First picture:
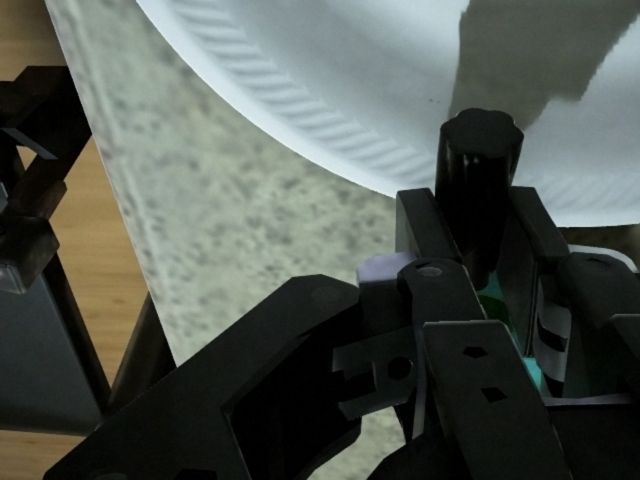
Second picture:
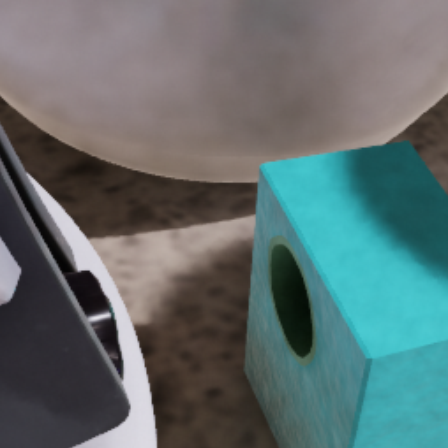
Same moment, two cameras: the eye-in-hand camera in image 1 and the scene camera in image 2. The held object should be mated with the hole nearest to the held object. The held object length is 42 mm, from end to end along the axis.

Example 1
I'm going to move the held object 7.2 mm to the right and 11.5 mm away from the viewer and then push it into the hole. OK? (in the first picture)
No. Tilt the held object's rear end 2 degrees away from the viewer, pivoting on its leading end. Then make that move, and push it straight in.

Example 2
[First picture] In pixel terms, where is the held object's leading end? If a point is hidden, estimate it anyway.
(459, 271)

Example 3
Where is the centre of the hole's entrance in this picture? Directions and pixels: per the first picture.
(483, 317)

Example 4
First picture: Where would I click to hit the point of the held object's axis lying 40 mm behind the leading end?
(476, 136)

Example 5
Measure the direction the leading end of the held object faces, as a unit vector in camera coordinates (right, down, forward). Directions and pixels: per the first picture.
[0.04, 0.70, 0.71]

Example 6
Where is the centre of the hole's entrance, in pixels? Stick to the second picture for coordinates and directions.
(290, 300)

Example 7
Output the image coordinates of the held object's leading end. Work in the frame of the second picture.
(110, 333)

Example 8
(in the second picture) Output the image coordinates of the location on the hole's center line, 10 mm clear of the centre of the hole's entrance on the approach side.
(225, 314)

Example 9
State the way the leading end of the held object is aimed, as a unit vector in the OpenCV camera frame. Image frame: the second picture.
[0.89, -0.16, 0.43]

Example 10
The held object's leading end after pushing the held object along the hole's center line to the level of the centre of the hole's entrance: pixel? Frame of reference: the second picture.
(319, 288)

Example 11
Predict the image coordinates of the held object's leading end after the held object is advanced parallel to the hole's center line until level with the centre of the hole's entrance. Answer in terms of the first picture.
(452, 346)

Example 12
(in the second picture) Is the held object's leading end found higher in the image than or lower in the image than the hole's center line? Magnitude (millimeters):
Higher, 0.8 mm

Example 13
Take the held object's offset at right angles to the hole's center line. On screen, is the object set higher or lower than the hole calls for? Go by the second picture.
higher
